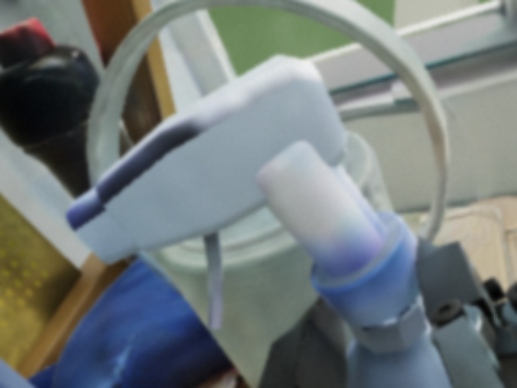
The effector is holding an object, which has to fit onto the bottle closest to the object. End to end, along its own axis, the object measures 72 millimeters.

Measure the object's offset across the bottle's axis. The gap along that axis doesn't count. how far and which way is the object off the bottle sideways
1.8 mm right

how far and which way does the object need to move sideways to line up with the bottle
1.8 mm left

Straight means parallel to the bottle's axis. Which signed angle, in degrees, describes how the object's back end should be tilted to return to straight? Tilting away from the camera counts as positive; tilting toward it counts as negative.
-5.2°

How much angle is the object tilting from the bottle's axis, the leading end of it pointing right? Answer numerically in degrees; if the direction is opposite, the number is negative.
14.9

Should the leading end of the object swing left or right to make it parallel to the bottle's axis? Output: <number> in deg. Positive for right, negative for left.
-14.9

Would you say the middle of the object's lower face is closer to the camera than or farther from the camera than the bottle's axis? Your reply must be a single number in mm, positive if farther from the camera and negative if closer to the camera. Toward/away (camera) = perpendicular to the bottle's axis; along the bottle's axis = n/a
-6.6

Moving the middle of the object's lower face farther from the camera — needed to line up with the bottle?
Yes
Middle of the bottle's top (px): [381, 299]
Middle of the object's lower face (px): [382, 284]
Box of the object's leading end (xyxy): [338, 245, 430, 327]
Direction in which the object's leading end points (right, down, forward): [0.57, 0.65, 0.50]
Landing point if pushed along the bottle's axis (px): [391, 311]
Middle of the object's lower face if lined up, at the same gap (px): [371, 273]
